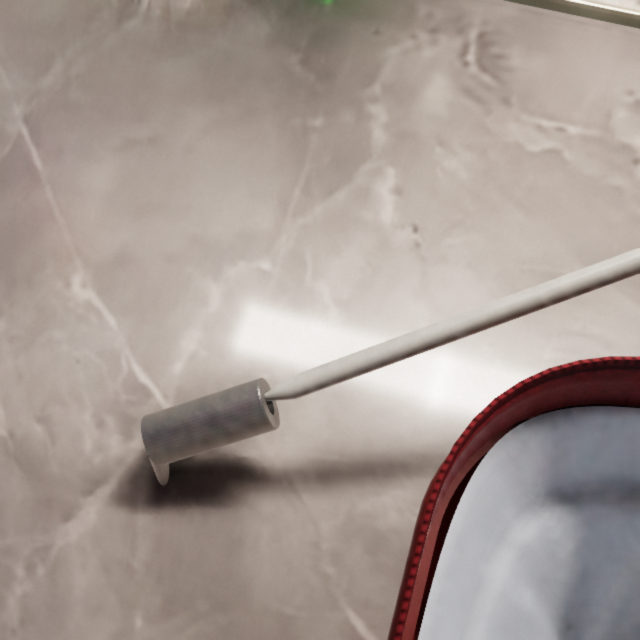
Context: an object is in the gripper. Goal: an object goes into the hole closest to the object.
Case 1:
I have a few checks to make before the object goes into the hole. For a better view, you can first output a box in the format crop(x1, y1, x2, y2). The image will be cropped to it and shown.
crop(240, 350, 340, 450)
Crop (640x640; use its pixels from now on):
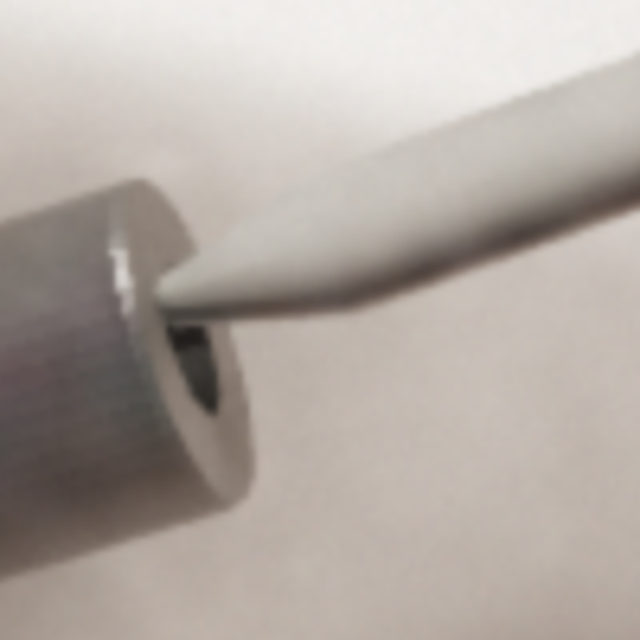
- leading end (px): (159, 307)
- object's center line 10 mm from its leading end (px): (372, 229)
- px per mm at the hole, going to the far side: 5.7
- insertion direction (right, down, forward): [-0.93, 0.31, 0.18]
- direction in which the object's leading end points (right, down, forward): [-0.93, 0.35, 0.13]
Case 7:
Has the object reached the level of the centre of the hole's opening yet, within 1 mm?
yes
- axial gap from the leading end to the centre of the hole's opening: 0.1 mm
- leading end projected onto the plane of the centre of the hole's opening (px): (156, 308)
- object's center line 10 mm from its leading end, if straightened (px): (373, 238)
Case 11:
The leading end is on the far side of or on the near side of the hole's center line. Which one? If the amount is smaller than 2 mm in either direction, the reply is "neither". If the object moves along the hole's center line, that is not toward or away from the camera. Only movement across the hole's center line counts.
near side
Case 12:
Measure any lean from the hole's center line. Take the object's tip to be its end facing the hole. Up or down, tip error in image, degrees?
Down 2°
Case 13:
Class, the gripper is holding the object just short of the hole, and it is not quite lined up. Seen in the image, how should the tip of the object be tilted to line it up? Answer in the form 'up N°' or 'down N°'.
up 2°
